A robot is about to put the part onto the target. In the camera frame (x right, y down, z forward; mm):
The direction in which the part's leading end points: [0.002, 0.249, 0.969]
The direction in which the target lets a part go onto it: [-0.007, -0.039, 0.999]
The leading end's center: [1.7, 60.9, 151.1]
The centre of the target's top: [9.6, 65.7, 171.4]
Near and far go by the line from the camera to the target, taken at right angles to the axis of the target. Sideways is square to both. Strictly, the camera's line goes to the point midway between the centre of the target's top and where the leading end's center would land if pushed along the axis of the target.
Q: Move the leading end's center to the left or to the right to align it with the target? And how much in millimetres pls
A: Right, 7.4 mm
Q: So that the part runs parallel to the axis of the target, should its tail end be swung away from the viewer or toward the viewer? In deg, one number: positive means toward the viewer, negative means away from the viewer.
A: -17
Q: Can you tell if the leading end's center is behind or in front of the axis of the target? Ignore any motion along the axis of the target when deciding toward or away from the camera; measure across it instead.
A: In front
